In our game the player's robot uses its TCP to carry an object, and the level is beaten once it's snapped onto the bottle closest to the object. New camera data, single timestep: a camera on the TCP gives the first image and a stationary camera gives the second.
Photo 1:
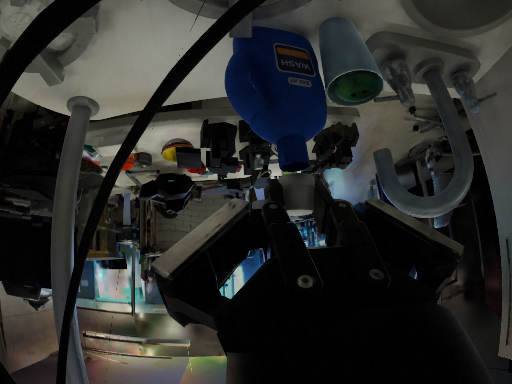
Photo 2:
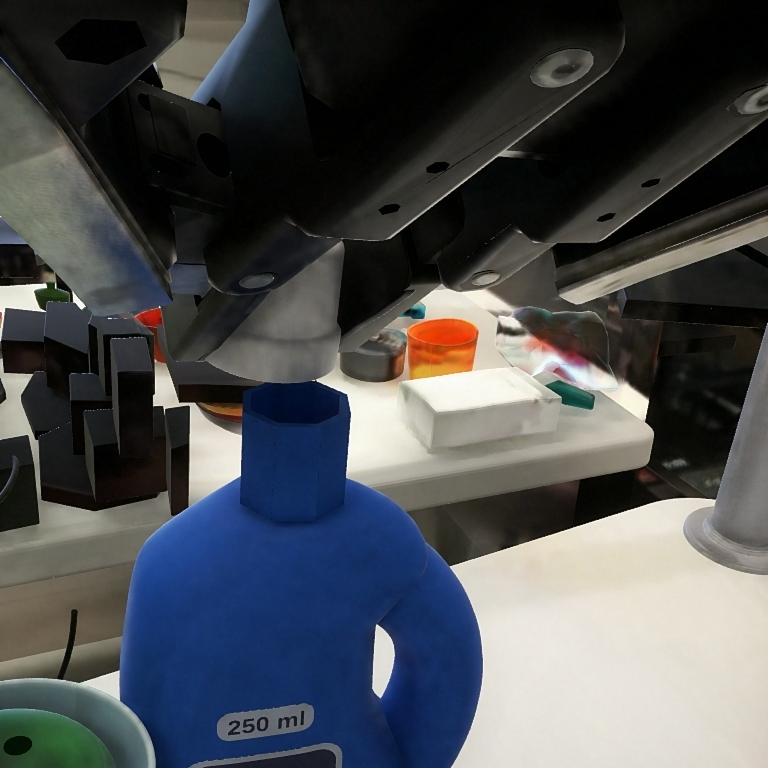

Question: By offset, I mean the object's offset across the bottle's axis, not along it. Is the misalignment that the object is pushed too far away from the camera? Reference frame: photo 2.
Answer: Yes
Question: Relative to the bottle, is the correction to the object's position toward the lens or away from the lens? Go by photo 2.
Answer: Toward the lens
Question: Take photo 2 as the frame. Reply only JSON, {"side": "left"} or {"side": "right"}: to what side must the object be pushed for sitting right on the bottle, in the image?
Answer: {"side": "right"}
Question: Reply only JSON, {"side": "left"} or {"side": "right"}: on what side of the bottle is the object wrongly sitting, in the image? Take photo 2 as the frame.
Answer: {"side": "left"}
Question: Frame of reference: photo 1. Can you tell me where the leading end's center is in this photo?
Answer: (296, 179)
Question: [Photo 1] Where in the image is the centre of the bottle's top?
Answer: (294, 166)
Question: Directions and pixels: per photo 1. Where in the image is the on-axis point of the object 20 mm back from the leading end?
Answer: (297, 208)
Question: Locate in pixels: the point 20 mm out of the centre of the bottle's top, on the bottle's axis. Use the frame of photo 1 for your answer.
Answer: (299, 197)
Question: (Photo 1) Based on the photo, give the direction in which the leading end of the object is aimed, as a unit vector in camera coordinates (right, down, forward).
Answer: [0.00, -0.96, 0.30]
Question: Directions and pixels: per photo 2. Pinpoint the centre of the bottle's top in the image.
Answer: (296, 402)
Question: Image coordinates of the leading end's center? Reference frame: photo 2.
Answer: (266, 353)
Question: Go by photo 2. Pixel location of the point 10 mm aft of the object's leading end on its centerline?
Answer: (274, 302)
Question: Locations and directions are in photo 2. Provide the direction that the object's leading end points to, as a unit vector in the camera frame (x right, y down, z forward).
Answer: [-0.18, 0.90, 0.40]
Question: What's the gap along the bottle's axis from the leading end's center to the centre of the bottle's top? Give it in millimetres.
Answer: 5.5 mm
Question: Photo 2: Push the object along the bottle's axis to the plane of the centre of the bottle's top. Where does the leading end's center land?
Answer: (265, 381)
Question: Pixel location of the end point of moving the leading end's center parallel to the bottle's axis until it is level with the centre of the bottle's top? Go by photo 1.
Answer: (294, 172)
